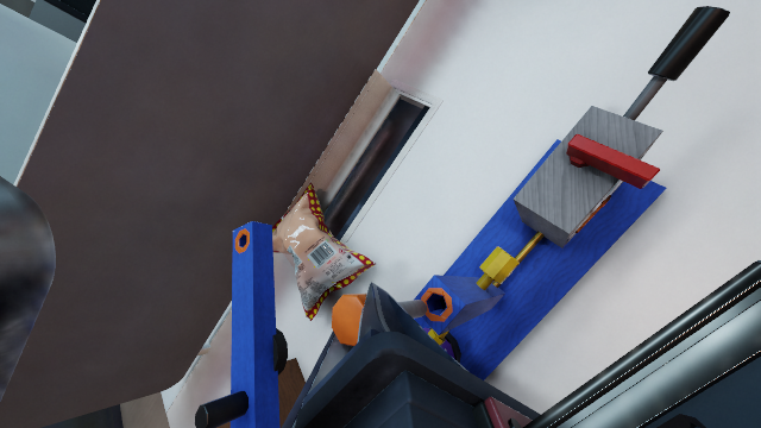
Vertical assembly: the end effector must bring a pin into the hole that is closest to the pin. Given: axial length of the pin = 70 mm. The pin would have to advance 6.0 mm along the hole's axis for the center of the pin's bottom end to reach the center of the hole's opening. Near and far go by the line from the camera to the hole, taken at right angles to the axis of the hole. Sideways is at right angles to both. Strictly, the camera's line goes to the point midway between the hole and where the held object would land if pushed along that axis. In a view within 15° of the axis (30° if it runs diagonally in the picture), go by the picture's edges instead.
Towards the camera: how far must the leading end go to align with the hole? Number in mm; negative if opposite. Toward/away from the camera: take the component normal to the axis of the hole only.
7.0

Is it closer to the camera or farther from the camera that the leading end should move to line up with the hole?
closer

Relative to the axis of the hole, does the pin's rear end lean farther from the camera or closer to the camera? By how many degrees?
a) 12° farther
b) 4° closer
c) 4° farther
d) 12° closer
c

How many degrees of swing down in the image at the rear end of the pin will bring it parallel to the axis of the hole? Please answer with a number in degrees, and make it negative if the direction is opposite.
1
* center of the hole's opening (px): (436, 304)
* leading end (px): (422, 307)
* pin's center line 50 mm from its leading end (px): (375, 315)
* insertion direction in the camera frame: [0.51, 0.21, 0.83]
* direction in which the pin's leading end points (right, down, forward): [0.57, 0.20, 0.79]
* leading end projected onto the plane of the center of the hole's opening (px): (426, 306)
